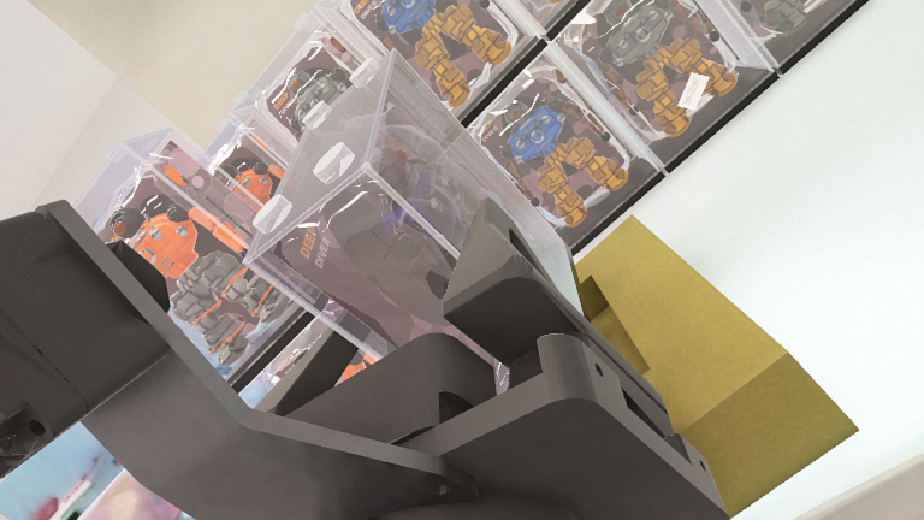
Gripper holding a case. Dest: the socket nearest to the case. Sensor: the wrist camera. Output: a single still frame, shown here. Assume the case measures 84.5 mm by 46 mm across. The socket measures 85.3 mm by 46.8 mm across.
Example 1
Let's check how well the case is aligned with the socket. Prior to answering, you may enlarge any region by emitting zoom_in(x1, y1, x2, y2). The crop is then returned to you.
zoom_in(260, 20, 760, 520)
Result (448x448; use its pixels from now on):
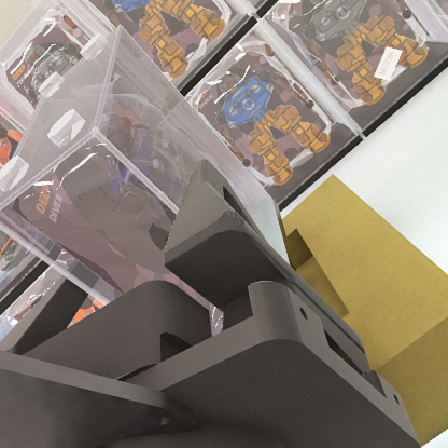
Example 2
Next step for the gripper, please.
Swing the case's tail end 15° away from the camera, pivoting on its leading end. Roll it 12° counterclockwise, as seen from its tail end. Move the case 0.0058 m up in the image. Then guide it straight in.
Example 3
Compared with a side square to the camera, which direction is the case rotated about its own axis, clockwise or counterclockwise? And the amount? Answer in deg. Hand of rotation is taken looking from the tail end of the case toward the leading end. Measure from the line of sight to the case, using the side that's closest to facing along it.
Clockwise, 27°
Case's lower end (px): (250, 286)
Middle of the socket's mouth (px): (279, 295)
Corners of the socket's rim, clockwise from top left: (232, 284), (296, 228), (349, 312), (256, 387)
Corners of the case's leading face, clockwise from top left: (205, 247), (277, 204), (315, 342), (216, 387)
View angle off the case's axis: 49°
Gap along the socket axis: 0.0137 m
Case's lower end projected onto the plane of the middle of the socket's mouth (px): (270, 304)
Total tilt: 15°
